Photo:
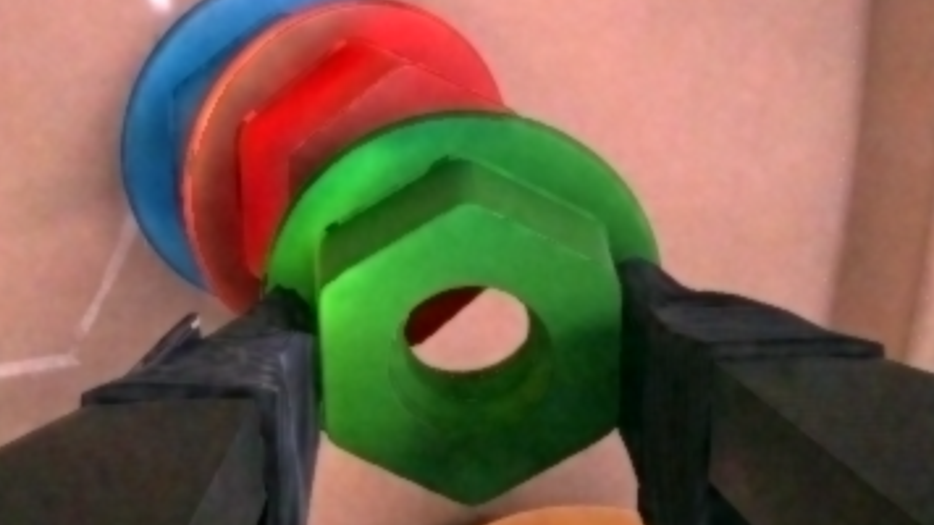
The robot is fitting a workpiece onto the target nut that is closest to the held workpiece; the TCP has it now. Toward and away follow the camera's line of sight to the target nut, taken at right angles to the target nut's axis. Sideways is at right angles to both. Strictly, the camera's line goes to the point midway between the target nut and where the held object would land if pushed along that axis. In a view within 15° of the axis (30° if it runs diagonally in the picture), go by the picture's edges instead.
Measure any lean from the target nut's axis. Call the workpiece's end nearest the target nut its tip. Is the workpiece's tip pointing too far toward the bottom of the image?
No
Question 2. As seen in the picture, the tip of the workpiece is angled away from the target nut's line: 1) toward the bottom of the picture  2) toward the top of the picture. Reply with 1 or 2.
2
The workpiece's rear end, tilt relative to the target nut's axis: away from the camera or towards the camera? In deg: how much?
Towards, 20 degrees
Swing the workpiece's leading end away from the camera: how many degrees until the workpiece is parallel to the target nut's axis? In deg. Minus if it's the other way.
-20
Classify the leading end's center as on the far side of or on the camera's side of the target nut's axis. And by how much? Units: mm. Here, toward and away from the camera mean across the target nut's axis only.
Far side, 3.3 mm
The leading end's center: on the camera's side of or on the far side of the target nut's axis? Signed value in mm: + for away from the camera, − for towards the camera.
+3.3
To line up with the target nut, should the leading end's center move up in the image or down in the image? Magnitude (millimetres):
Up, 4.3 mm
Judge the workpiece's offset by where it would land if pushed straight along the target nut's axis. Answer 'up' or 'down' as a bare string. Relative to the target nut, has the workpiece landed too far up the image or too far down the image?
down
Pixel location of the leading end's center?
x=461, y=295
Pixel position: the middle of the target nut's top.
x=412, y=210
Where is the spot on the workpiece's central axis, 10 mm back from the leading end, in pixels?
x=468, y=345
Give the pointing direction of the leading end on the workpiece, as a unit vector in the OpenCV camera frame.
[-0.01, -0.37, 0.93]
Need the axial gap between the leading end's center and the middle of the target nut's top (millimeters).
8.4 mm
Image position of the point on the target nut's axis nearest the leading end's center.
x=458, y=236
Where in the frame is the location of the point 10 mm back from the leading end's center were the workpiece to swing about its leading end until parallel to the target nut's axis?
x=521, y=332
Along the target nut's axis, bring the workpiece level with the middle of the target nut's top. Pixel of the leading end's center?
x=415, y=267
